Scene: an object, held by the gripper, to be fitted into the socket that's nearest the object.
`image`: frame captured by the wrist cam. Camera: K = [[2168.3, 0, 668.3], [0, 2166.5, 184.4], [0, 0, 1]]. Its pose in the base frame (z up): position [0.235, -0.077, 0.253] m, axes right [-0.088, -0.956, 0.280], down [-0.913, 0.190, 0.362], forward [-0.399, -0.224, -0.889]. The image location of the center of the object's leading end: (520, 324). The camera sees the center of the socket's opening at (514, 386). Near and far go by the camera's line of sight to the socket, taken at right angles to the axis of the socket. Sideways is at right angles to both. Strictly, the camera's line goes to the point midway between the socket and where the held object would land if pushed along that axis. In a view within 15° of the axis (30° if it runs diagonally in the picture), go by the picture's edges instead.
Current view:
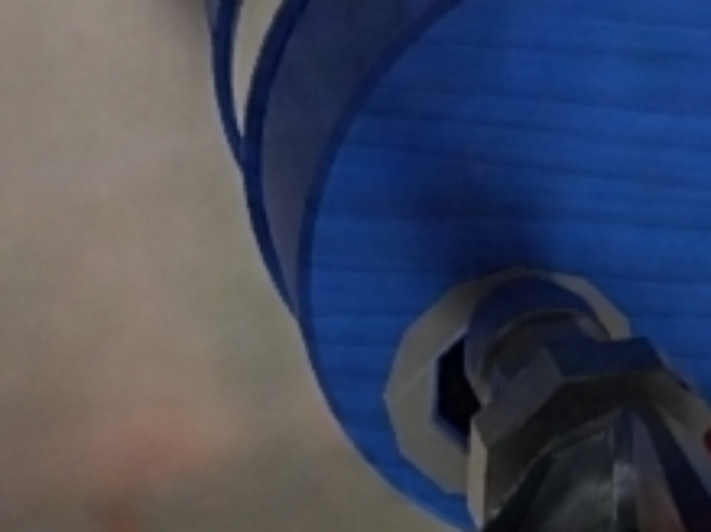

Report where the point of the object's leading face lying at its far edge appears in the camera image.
(543, 369)
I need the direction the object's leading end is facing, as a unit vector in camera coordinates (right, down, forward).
[-0.33, -0.44, 0.84]
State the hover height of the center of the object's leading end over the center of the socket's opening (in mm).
2
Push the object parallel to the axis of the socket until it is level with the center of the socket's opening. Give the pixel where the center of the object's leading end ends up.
(515, 313)
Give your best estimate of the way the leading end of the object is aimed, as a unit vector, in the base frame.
[0.10, 0.04, -0.99]
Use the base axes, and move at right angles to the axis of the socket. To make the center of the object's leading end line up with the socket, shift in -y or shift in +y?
+y
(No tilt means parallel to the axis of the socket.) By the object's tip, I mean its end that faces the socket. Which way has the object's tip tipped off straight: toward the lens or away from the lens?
Toward the lens, by 6°.
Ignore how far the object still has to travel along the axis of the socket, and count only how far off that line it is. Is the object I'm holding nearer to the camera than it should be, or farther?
It's nearer than it should be.
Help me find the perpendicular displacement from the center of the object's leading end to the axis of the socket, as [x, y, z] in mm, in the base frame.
[-6.9, 0.9, 0.0]
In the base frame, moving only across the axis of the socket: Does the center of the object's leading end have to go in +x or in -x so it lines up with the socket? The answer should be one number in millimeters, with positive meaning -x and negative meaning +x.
7
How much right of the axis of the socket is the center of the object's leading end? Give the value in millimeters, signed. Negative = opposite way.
3
